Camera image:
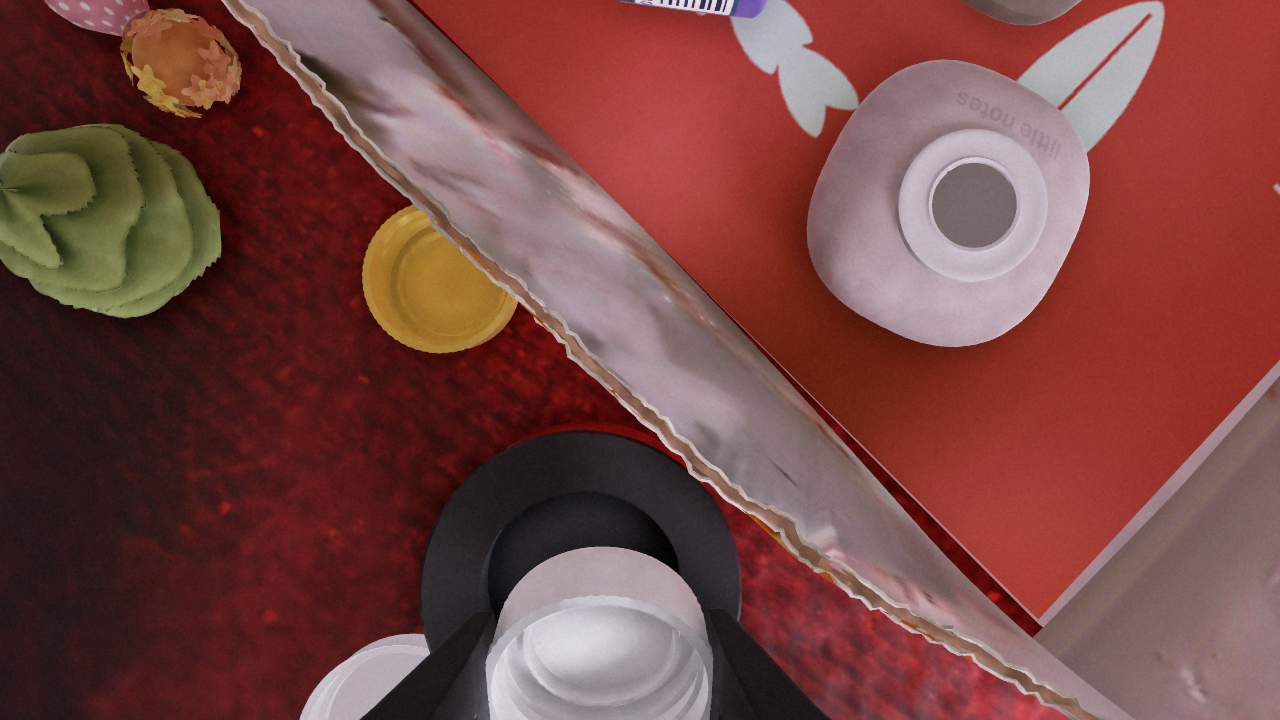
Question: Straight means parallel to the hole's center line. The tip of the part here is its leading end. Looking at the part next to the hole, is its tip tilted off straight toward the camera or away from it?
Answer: Its tip is tilted off toward the camera.
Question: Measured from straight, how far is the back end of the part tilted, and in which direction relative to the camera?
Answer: 21°, away from the camera
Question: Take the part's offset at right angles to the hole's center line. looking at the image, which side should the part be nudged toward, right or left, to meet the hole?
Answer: left
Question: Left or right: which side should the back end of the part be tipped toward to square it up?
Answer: Left
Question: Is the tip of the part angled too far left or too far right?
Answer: Too far left
